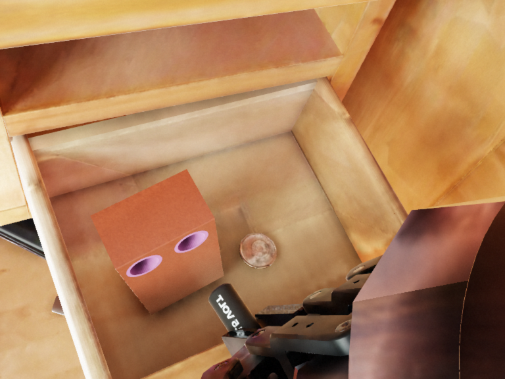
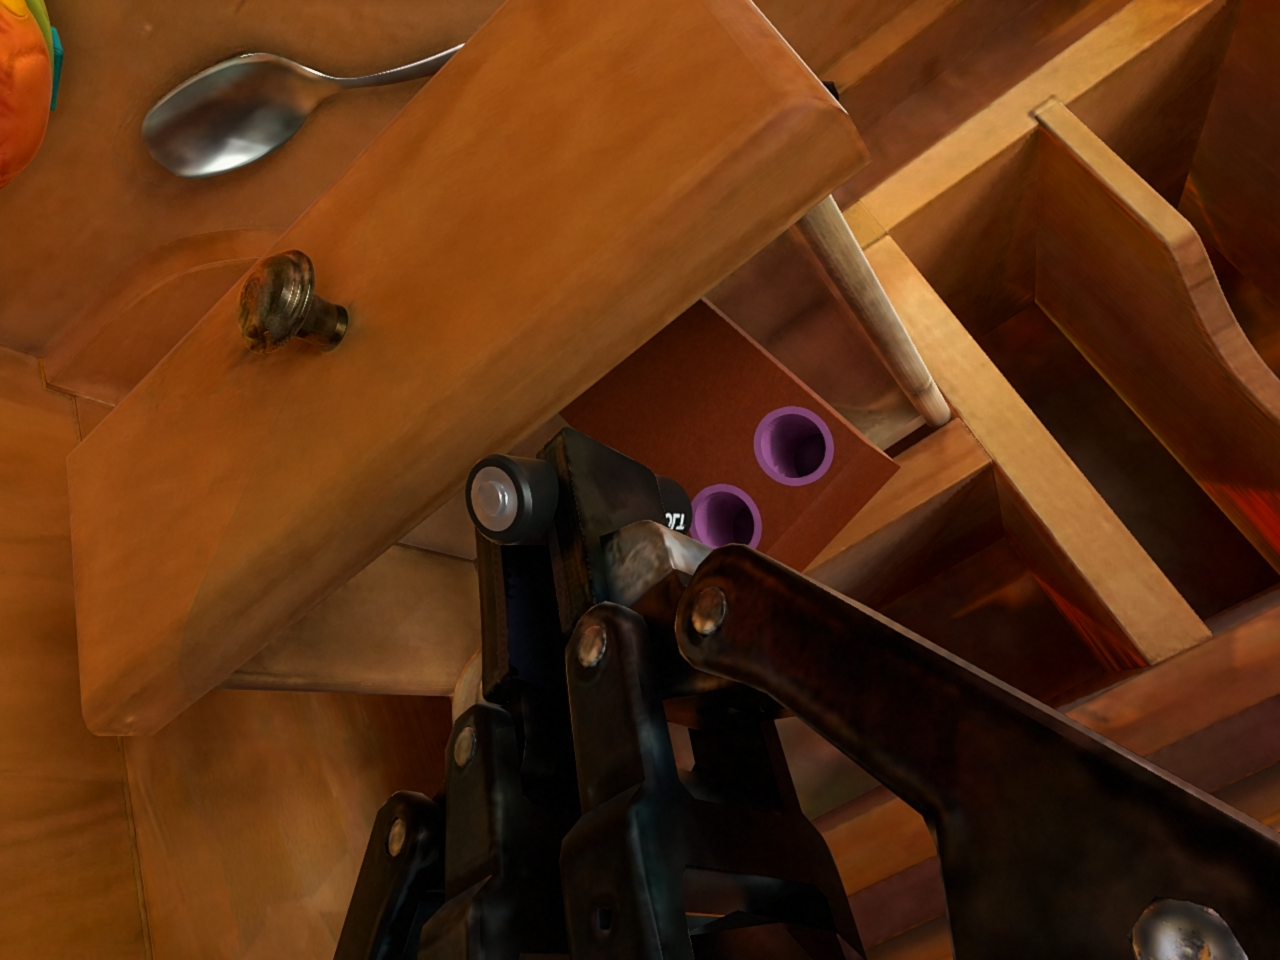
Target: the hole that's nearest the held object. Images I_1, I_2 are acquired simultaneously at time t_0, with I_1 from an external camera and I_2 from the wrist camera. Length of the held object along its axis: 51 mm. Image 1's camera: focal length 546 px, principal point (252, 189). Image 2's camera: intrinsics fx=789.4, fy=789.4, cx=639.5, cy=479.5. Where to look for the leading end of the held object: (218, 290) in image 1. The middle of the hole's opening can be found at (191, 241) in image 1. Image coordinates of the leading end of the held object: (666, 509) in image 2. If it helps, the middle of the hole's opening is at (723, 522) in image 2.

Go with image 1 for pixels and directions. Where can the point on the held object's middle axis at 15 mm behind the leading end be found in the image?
(238, 318)
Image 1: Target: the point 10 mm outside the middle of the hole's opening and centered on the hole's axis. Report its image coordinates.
(201, 260)
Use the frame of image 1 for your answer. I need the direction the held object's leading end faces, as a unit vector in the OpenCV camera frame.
[-0.58, -0.72, 0.37]
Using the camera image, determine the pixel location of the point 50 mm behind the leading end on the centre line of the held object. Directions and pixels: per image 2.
(484, 501)
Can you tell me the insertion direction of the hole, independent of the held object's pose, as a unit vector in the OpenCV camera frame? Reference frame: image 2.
[0.53, 0.16, 0.83]
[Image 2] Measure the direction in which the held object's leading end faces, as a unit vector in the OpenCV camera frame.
[0.57, 0.05, 0.82]
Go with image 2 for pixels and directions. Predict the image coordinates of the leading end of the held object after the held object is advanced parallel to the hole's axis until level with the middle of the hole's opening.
(722, 523)
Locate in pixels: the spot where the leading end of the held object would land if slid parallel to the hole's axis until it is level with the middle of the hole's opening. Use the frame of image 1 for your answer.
(192, 241)
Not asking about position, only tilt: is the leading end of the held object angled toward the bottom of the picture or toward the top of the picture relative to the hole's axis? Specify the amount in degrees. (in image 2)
up, 7 degrees
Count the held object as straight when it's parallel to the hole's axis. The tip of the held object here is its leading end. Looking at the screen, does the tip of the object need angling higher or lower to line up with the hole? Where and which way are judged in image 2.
Lower
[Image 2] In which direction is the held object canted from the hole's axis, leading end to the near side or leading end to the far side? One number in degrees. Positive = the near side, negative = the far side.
1
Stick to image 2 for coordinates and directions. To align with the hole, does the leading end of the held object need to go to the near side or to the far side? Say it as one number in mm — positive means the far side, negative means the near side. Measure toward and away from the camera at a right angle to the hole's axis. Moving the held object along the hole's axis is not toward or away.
0
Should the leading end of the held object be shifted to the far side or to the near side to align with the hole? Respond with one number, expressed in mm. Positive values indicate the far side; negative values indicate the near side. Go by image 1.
0
